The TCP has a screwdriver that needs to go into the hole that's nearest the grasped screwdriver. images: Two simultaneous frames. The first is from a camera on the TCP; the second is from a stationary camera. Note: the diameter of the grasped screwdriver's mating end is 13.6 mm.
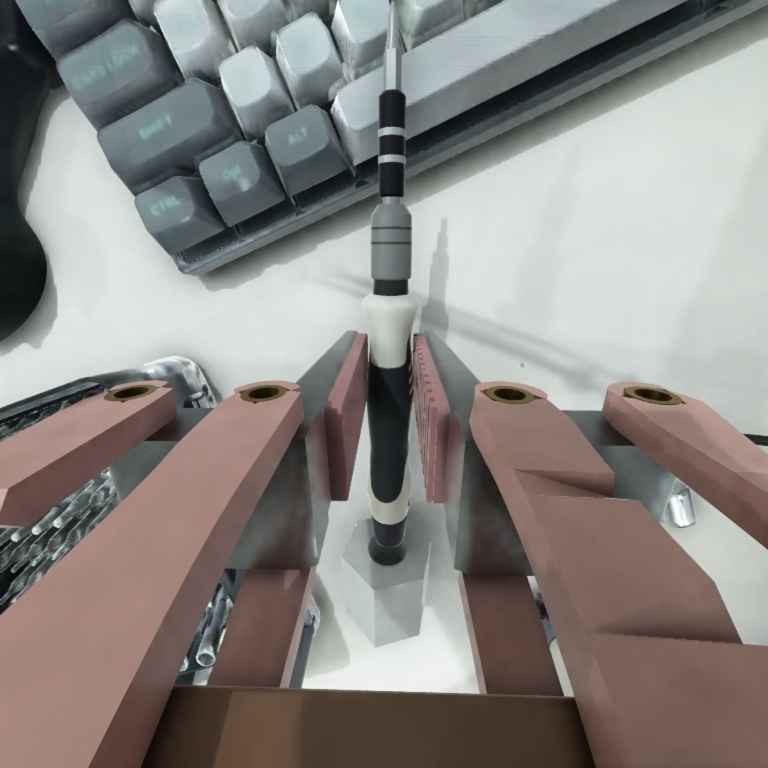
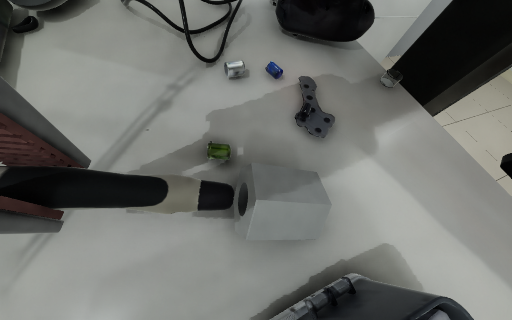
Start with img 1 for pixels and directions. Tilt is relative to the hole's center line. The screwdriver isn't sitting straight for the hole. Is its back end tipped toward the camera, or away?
Away
